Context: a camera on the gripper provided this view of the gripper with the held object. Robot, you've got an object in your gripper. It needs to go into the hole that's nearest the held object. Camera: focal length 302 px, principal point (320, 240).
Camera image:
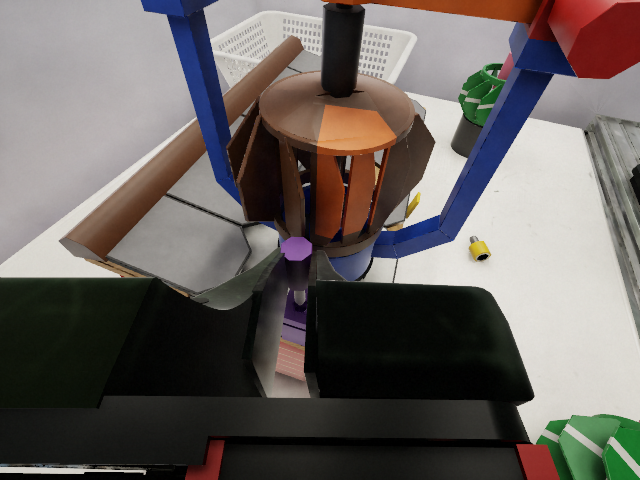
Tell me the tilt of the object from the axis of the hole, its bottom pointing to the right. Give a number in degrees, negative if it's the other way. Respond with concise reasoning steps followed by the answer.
Bottom at (300, 302)
30 mm back along its center line: (298, 272)
If it were straight, that would be at (299, 274)
The difference has a component of 1.1 px to the left
At about 2.03 px/mm, that's 1.1 / 2.03 = 0.5 mm
Its upper end leans asin(0.5 / 30) = 1° that way, so its bottom points to the right
So: 1
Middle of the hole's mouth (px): (300, 305)
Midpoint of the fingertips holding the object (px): (297, 247)
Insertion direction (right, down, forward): [-0.03, 0.63, 0.78]
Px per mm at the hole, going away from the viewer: 1.6
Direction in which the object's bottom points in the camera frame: [-0.01, 0.66, 0.75]
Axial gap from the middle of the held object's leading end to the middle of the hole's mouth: 3.3 mm
